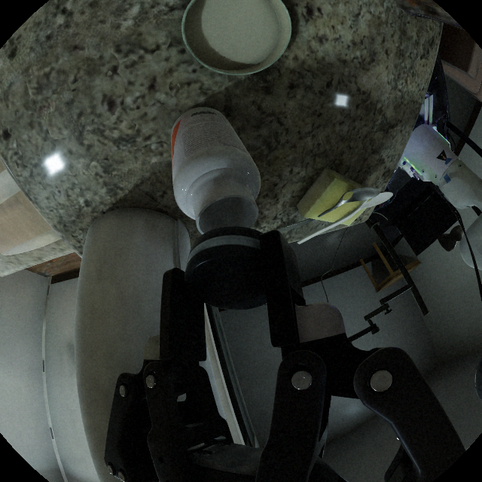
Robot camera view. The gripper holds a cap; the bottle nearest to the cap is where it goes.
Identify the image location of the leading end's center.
(235, 261)

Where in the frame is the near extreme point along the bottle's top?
(221, 196)

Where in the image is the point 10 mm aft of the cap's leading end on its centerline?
(234, 279)

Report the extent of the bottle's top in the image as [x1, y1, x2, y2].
[196, 195, 258, 239]

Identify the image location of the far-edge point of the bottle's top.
(233, 237)

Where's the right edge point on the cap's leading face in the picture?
(281, 255)

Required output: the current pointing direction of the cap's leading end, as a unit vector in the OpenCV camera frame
[0.02, -0.68, 0.73]

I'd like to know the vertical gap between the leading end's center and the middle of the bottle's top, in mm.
23 mm

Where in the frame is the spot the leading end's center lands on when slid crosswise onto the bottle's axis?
(240, 257)

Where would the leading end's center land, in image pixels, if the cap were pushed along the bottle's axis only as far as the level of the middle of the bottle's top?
(223, 223)

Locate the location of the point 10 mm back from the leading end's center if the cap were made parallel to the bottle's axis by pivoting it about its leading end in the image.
(241, 281)

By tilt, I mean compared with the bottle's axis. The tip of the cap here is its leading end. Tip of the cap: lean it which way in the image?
Left

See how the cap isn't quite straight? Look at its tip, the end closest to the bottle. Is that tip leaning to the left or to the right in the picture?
Right

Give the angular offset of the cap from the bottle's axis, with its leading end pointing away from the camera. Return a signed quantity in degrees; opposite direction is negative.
14

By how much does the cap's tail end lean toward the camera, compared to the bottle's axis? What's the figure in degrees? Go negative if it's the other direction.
14
